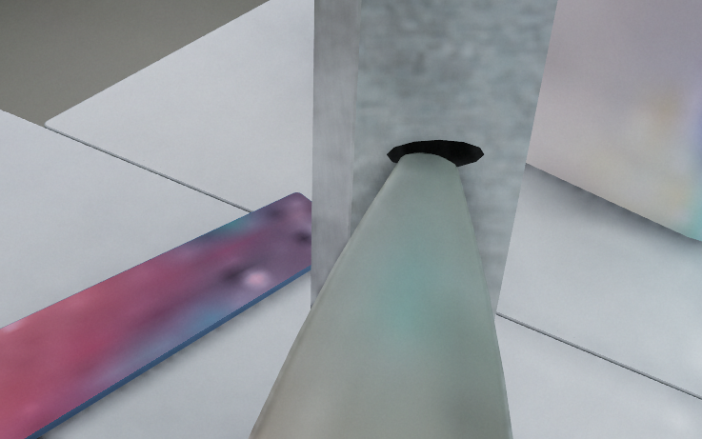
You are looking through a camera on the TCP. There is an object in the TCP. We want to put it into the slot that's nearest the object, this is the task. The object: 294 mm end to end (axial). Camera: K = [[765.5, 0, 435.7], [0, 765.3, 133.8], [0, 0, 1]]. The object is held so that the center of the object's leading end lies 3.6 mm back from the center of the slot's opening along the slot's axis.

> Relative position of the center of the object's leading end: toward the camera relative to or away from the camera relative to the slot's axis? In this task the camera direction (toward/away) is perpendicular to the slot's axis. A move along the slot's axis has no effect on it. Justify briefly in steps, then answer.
Leading end at (430, 158), slot at (436, 154)
Gap along the axis ≈ 3.6 mm
Pushed straight in, it lands at (422, 142)
Its miss has a component of 17.2 px toward the camera
Scale that way ≈ 6.19 px/mm
Offset = 17.2 / 6.19 = 2.8 mm
So: Toward

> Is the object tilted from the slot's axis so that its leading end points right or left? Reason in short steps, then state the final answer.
Leading end at (430, 158)
30 mm back along its center line: (402, 340)
If it were straight, that would be at (516, 346)
The difference has a component of 99.5 px left
At about 11.14 px/mm, that's 99.5 / 11.14 = 8.9 mm
Its back end leans asin(8.9 / 30) = 17° that way, so its leading end points right
So: Right

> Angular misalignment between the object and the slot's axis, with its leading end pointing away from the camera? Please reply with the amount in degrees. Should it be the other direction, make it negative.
10

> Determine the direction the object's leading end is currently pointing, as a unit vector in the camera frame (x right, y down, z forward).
[0.08, -0.51, 0.85]

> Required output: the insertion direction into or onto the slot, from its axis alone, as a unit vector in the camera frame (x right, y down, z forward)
[-0.27, -0.55, 0.79]

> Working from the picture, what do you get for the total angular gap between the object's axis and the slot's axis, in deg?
20
